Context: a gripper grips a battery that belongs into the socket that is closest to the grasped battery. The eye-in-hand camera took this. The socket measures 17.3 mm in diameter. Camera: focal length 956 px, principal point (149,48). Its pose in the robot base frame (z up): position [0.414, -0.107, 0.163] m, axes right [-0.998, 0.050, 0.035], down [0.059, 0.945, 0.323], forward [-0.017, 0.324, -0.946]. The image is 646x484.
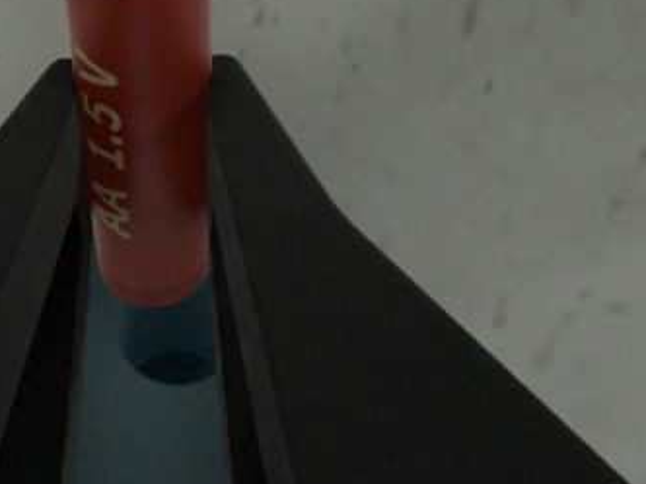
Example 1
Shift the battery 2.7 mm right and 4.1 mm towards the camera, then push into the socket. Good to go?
Not yet. That move goes the wrong way. Move the battery 2.7 mm right and 4.1 mm away from the camera. Then guide it straight in.
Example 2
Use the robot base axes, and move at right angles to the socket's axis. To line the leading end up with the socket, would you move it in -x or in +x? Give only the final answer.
-x
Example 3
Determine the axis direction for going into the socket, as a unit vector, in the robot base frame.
[0.00, 0.90, -0.44]
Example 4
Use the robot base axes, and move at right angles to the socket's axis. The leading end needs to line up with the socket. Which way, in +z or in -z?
-z
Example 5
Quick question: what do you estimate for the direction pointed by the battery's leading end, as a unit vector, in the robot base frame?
[-0.01, 0.91, -0.41]
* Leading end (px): (154,263)
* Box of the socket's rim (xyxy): [115, 273, 238, 384]
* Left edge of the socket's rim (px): (115,328)
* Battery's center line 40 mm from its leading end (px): (140,19)
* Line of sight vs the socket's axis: 29°
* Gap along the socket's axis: 22.8 mm
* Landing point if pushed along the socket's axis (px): (158,354)
